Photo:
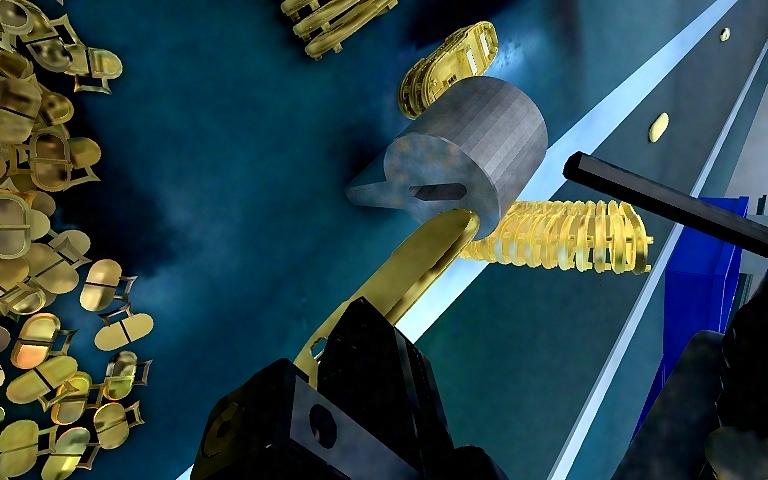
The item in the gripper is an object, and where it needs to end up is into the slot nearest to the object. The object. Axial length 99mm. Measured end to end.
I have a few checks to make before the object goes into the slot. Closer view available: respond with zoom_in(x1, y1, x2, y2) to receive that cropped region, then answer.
zoom_in(240, 90, 630, 480)
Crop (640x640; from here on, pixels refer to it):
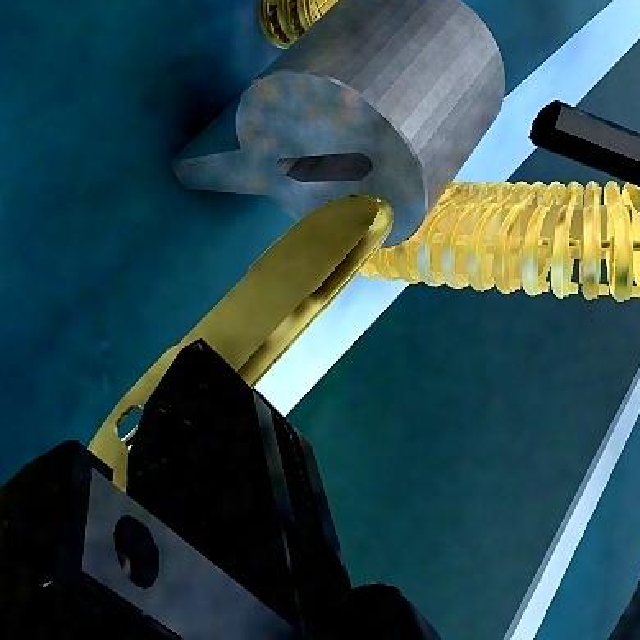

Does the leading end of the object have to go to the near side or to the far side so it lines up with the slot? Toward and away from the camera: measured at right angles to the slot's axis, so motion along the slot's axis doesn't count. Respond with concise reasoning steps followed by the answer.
Leading end at (371, 199), slot at (323, 168)
Gap along the axis ≈ 2.8 mm
Pushed straight in, it lands at (376, 192)
Its miss has a component of 14.1 px to the near side
Scale that way ≈ 2.3 px/mm
Offset = 14.1 / 2.3 = 6.1 mm
Answer: far side

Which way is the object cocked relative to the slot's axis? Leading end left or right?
right

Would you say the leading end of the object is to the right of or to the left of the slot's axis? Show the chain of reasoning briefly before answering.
Leading end at (371, 199), slot at (323, 168)
Gap along the axis ≈ 2.8 mm
Pushed straight in, it lands at (376, 192)
Its miss has a component of 56.6 px right
Scale that way ≈ 3.67 px/mm
Offset = 56.6 / 3.67 = 15.4 mm
Answer: right

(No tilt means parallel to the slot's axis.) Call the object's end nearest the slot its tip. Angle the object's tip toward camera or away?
away

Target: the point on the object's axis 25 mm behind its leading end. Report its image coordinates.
(310, 264)

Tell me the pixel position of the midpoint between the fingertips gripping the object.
(206, 361)

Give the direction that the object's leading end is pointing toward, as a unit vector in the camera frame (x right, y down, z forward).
[0.68, -0.68, 0.27]

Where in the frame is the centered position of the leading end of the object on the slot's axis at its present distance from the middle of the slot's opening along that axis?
(317, 174)

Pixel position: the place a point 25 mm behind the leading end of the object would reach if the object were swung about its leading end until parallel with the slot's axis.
(321, 263)
